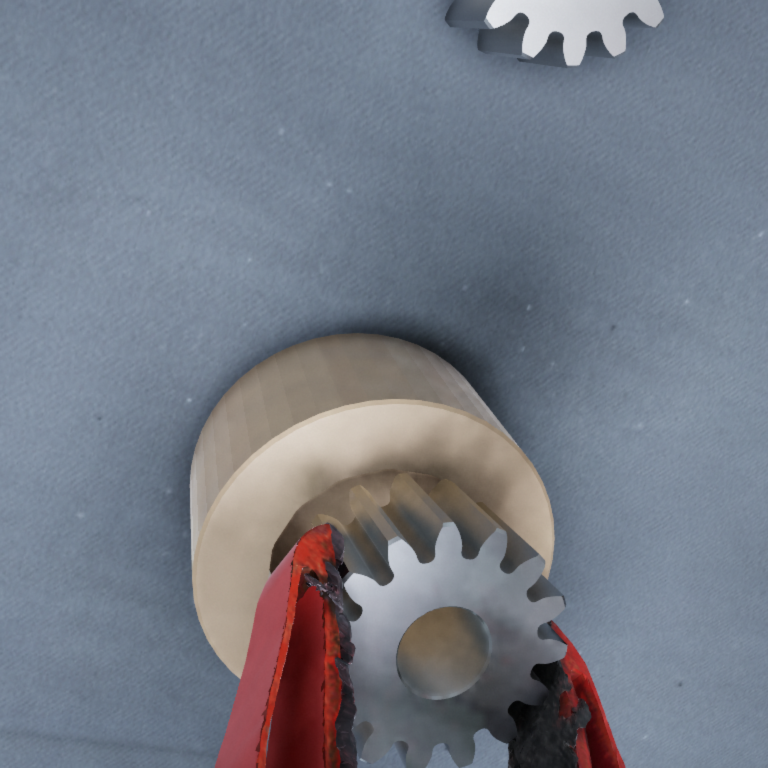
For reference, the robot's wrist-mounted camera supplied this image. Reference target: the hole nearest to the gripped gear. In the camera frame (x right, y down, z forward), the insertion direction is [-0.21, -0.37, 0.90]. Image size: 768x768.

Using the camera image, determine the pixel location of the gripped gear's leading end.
[399, 584]
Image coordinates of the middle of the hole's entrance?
[381, 570]
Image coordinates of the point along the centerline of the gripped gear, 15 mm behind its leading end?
[424, 622]
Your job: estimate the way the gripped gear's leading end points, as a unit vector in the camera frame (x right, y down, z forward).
[-0.26, -0.21, 0.94]
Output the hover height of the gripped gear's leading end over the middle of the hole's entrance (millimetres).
10.0
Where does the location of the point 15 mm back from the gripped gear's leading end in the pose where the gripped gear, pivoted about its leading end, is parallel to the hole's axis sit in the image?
[419, 636]
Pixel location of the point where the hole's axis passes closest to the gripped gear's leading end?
[392, 601]
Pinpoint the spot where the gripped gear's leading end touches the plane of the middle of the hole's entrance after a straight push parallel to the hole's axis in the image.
[387, 554]
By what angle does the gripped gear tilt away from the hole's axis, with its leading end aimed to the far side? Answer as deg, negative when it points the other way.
8
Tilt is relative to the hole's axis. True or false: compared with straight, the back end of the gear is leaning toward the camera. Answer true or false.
true
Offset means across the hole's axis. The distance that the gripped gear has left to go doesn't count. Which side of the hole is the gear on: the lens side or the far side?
the lens side
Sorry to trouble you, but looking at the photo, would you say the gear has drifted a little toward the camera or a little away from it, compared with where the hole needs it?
toward
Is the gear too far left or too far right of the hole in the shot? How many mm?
Right, 2.2 mm
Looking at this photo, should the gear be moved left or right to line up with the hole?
It should be moved left.
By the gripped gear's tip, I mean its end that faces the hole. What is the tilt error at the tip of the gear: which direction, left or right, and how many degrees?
Left, 6°
